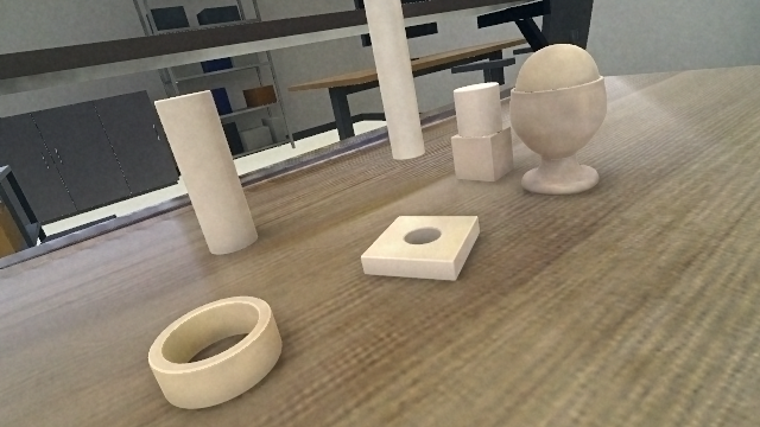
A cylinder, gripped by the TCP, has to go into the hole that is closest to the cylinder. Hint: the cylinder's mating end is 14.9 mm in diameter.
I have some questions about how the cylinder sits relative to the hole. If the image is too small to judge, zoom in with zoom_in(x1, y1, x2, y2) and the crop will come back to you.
zoom_in(230, 40, 540, 350)
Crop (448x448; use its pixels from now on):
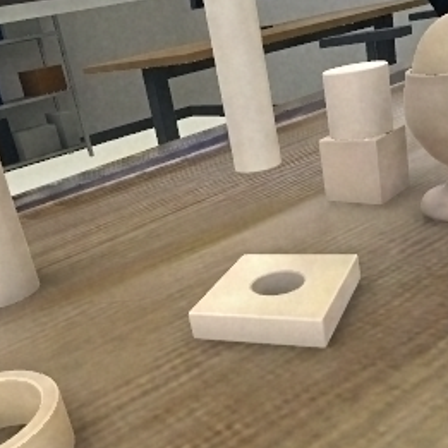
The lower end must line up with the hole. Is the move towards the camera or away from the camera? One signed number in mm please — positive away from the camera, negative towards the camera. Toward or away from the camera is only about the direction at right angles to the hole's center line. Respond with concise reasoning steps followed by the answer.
Lower end at [258, 166], hole at [277, 282]
Gap along the axis ≈ 35.9 mm
Pushed straight in, it lands at [275, 268]
Its miss has a component of 14.0 px away from the camera
Scale that way ≈ 1.23 px/mm
Offset = 14.0 / 1.23 = 11.4 mm
Answer: -11.4
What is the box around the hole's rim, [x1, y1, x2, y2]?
[251, 270, 304, 294]
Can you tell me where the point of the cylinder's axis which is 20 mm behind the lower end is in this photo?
[247, 103]
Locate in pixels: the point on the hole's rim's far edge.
[276, 271]
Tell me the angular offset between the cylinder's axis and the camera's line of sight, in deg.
77
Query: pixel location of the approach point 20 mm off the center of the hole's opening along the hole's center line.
[268, 224]
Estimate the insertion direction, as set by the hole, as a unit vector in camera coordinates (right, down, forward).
[0.19, 0.92, 0.35]
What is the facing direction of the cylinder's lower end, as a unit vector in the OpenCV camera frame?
[0.20, 0.92, 0.34]
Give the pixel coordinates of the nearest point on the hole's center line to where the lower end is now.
[259, 175]
